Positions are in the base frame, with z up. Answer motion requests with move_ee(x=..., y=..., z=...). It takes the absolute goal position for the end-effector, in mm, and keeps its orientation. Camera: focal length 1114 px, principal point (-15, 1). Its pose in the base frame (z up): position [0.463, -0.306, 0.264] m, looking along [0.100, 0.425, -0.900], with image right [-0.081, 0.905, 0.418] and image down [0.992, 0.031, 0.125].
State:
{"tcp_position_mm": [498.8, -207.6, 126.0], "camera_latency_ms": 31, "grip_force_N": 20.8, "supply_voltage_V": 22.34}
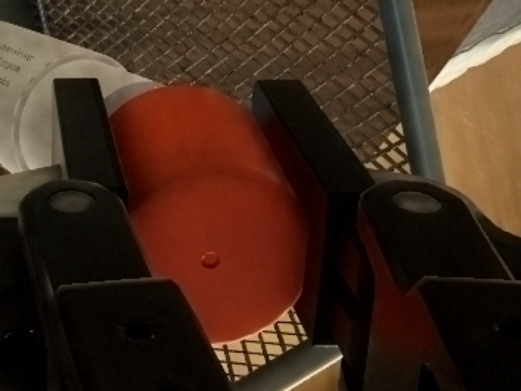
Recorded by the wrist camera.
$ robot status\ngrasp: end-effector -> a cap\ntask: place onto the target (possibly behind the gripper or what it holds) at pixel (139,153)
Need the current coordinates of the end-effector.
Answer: [498.8, -207.6, 126.0]
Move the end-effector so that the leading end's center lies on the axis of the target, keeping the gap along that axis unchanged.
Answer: move_ee(x=499.4, y=-207.4, z=126.0)
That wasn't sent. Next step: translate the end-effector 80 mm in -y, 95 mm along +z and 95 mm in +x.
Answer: move_ee(x=593.8, y=-287.6, z=221.0)
